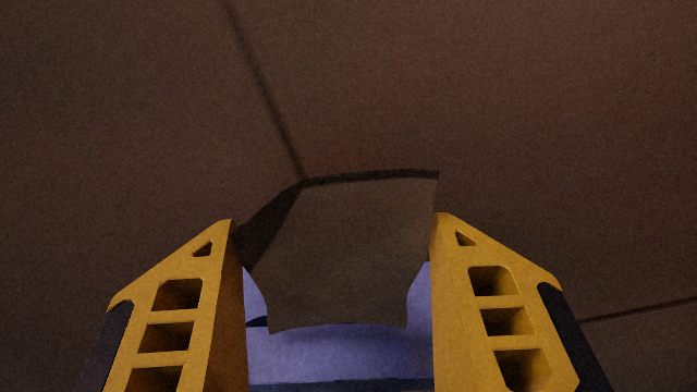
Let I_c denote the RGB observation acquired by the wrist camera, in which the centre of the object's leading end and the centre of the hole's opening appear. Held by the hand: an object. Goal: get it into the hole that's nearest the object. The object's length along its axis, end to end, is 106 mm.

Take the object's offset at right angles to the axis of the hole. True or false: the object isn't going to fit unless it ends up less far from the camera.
False
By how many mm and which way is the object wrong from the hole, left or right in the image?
10.2 mm right
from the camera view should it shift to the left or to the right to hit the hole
to the left
